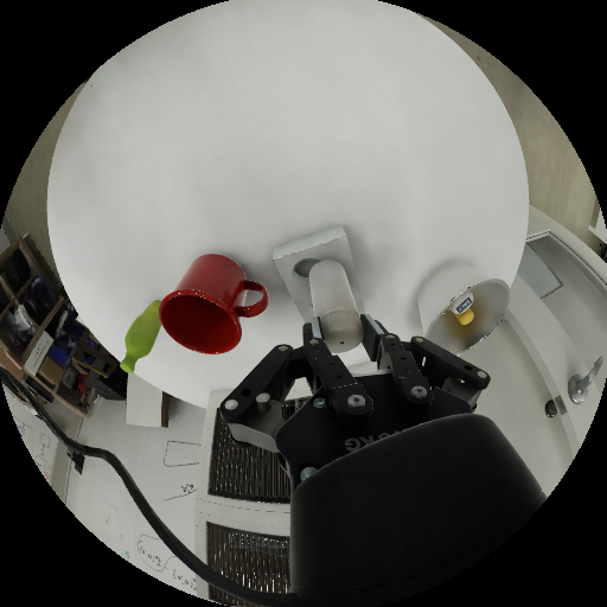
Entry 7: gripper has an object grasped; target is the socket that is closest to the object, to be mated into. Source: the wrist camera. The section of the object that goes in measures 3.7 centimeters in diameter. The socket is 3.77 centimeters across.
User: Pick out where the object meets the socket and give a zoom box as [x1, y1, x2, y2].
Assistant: [240, 230, 380, 370]
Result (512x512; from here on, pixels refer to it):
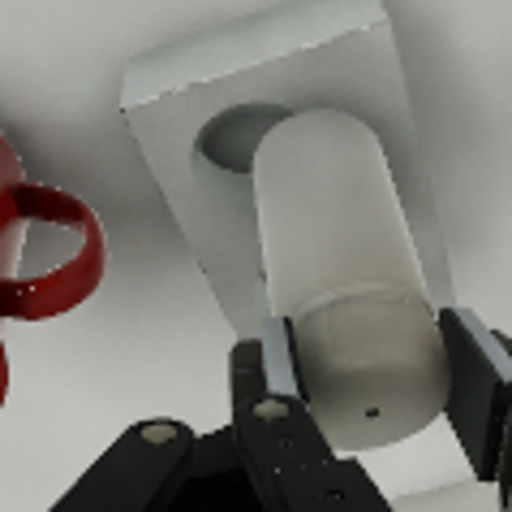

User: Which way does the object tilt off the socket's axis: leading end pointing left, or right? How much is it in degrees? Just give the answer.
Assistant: 0°

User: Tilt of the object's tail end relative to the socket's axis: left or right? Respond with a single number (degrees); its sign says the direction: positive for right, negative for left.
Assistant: 0

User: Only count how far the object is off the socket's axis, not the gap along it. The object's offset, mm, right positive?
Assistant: 16.9 mm

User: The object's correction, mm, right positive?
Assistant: -16.9 mm

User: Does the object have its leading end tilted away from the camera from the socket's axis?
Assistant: no

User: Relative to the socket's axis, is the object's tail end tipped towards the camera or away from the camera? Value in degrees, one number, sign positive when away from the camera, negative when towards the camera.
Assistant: 4

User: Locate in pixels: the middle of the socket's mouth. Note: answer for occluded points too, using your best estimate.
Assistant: [256, 159]

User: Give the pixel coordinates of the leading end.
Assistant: [316, 159]

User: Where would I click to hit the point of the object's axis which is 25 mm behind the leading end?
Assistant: [329, 217]

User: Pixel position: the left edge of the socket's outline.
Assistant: [191, 171]

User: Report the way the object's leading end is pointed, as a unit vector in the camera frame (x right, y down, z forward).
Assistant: [-0.06, -0.71, 0.70]

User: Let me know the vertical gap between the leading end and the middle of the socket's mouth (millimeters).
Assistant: 1.7 mm

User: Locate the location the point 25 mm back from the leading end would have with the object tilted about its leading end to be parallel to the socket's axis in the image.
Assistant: [328, 212]

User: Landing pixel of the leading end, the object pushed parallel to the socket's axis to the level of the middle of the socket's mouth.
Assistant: [315, 156]
